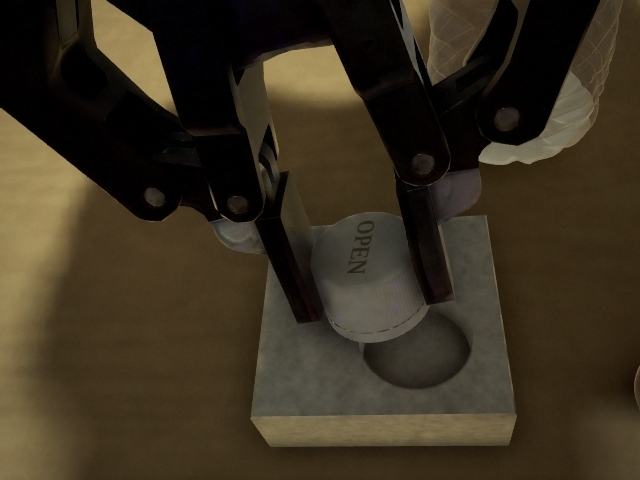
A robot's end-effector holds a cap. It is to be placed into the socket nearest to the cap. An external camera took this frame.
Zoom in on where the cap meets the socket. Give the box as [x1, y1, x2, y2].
[210, 130, 550, 470]
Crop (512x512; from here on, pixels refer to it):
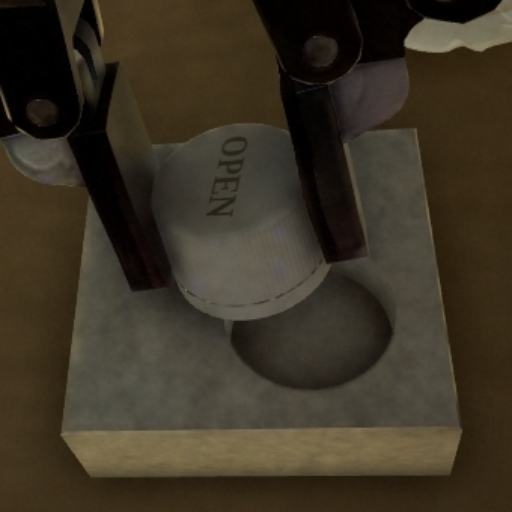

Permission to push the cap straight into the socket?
No. Tilt the cap's upper end 7° right and 12° toward the camera, pivoting on its leading end. Move the cap 9.0 mm right and 10.5 mm toward the camera. Then push it straight in.
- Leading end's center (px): (253, 255)
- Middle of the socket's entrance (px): (308, 309)
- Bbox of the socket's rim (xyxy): [223, 236, 396, 389]
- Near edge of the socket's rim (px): (319, 390)
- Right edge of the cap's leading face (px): (334, 239)
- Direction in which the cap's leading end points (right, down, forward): [0.28, 0.72, 0.63]
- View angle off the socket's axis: 27°
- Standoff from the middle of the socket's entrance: 4.0 mm
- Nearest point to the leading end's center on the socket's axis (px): (307, 298)
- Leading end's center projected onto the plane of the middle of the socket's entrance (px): (255, 265)
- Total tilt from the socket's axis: 14°
